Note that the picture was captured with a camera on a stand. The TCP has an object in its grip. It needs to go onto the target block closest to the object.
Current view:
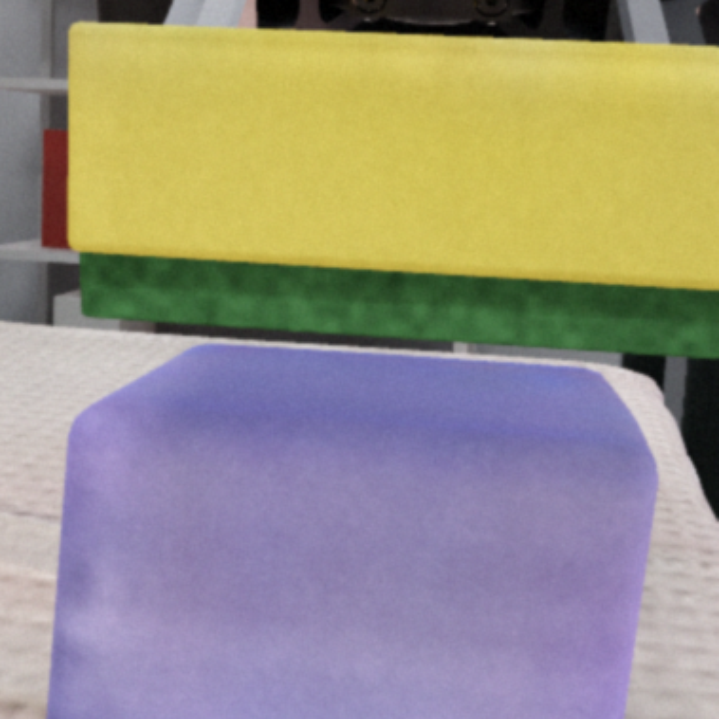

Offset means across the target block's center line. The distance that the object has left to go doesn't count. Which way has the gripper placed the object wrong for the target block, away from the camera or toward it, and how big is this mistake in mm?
Toward the camera, 5.2 mm.
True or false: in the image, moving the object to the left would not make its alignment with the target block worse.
True
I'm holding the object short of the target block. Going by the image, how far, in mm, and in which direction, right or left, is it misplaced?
3.2 mm, right
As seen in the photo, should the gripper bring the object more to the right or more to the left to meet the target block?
It should bring it more to the left.
